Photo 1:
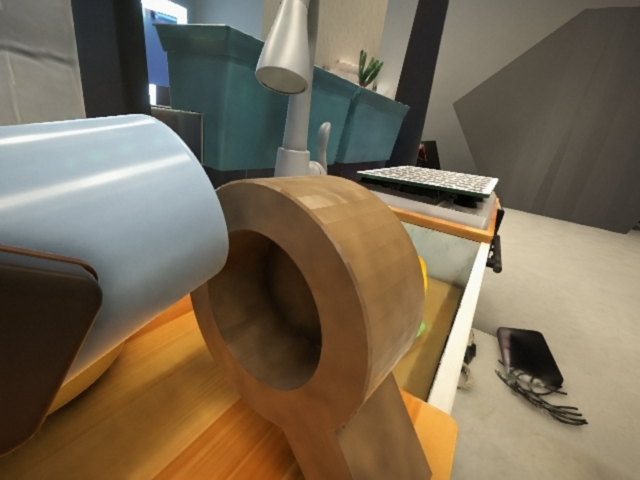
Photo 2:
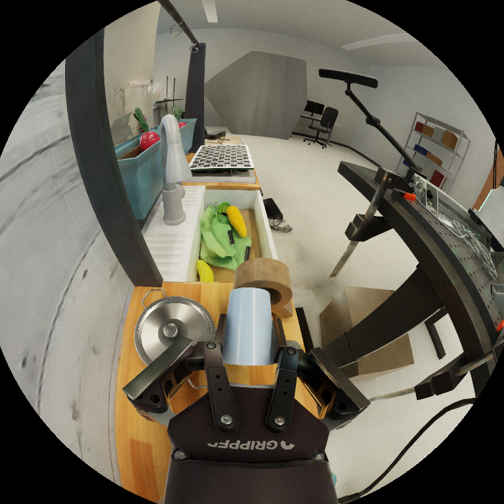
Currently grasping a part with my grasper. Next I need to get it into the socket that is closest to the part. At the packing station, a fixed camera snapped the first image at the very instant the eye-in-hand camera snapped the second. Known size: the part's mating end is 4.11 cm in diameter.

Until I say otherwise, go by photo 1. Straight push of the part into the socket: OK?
No. Tilt the part's back end 14° toward the top of the picture and 7° toward the viewer, pivoting on its leading end. Move the part 31.3 mm toward the bottom of the picture. Then slide it straight in.
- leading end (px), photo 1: [177, 200]
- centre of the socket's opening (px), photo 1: [255, 311]
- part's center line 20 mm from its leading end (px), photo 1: [79, 238]
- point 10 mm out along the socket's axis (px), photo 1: [222, 327]
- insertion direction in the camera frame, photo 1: [0.61, -0.20, 0.77]
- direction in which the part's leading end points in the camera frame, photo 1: [0.61, -0.44, 0.66]
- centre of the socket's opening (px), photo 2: [262, 297]
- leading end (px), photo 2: [249, 293]
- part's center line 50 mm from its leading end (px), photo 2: [248, 345]
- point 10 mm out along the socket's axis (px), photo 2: [262, 305]
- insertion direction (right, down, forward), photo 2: [0.02, -0.71, 0.70]
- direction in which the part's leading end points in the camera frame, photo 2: [0.02, -0.87, 0.49]
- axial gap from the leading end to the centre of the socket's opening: 11.4 mm
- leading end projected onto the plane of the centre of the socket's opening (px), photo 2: [250, 283]
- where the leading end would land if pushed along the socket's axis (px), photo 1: [219, 196]
